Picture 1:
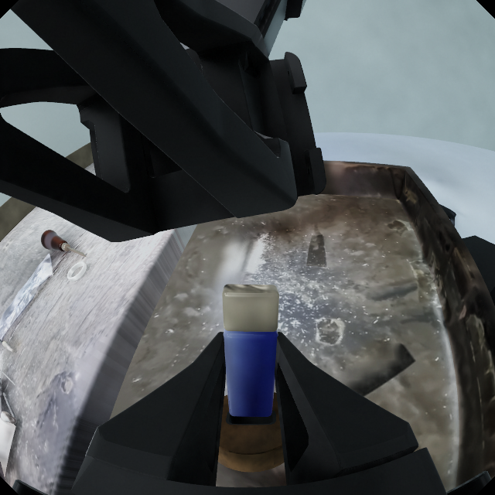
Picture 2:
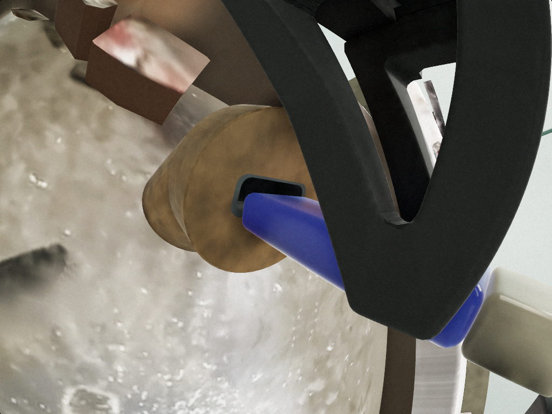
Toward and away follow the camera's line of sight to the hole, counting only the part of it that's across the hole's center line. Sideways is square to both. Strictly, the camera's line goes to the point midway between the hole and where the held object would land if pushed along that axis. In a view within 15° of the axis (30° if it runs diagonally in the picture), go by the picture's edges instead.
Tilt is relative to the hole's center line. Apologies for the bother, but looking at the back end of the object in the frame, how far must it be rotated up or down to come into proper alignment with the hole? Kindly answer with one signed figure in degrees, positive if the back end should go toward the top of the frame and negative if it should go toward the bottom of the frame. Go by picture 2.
-6°
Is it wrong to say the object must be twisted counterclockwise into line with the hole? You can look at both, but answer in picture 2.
Yes
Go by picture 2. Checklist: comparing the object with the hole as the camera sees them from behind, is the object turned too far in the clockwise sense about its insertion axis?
No
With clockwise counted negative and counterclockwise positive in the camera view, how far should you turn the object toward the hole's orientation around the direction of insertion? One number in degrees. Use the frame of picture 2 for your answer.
-3°
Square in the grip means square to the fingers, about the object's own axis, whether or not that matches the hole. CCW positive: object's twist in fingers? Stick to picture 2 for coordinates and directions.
-2°
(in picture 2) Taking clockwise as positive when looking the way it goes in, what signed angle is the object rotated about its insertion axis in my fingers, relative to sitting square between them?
2°
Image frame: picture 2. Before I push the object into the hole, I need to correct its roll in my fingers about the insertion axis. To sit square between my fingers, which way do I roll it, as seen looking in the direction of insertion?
Counterclockwise
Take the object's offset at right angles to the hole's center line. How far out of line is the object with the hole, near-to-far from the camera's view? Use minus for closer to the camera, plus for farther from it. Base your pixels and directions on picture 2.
+1.4 mm
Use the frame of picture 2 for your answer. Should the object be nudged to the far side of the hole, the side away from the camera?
No
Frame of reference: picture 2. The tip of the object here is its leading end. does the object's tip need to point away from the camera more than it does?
no
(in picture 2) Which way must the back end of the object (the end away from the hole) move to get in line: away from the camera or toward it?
Away from the camera
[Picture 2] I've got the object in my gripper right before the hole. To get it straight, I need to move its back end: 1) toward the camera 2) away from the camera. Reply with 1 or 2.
2
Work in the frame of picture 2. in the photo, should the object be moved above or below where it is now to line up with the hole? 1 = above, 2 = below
1
